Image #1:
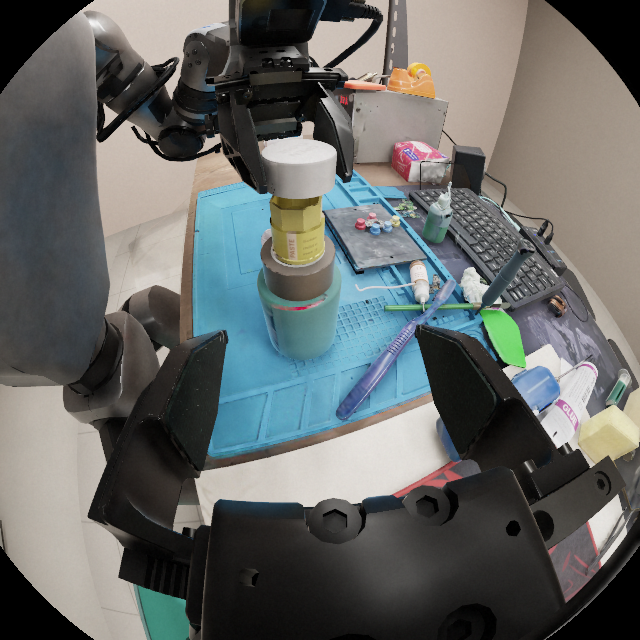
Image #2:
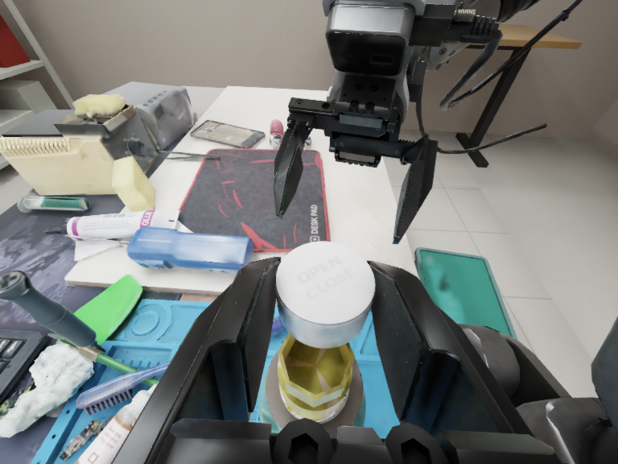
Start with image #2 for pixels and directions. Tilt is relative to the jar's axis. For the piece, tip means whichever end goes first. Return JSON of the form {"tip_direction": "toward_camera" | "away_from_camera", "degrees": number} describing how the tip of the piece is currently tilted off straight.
{"tip_direction": "toward_camera", "degrees": 1.7}
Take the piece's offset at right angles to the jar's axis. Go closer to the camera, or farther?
Closer.
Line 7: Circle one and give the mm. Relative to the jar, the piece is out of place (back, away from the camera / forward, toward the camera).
Back, away from the camera, 13.8 mm
